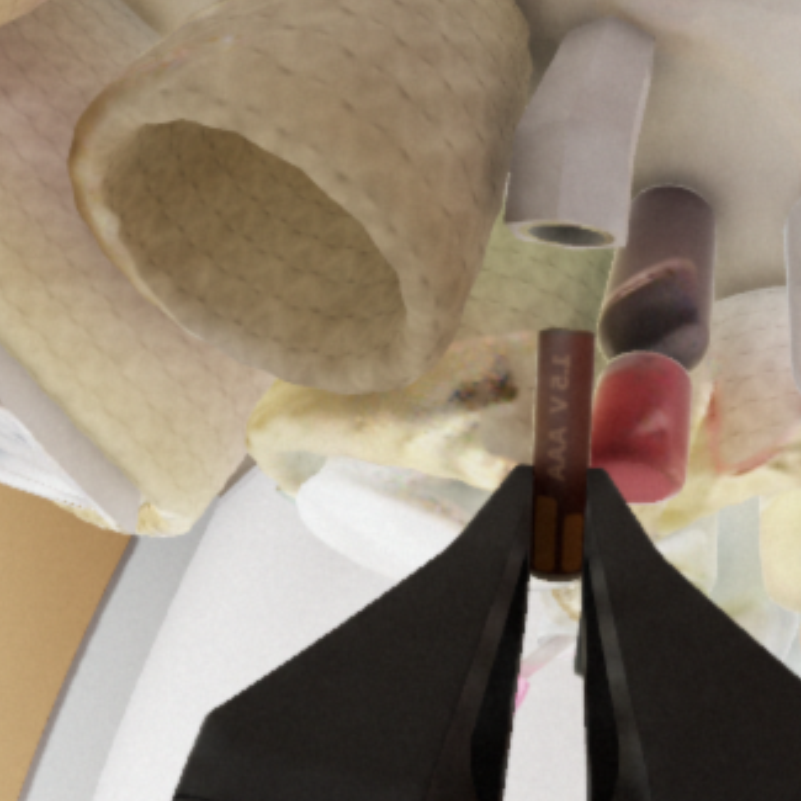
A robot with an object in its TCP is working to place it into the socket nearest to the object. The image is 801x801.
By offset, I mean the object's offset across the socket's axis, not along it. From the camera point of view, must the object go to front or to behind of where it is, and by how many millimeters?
To behind, 6.7 mm

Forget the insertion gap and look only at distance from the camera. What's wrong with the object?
Too close to the camera.

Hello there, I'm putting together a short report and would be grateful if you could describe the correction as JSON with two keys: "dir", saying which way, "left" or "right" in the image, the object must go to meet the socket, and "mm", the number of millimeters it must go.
{"dir": "left", "mm": 1.7}

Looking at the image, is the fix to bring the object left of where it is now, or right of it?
The fix is to bring it left.

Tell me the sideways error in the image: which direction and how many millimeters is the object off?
Right, 1.7 mm

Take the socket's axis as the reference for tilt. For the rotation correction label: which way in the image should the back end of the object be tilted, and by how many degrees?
Left, 3°

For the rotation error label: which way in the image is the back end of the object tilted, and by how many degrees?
Right, 3°
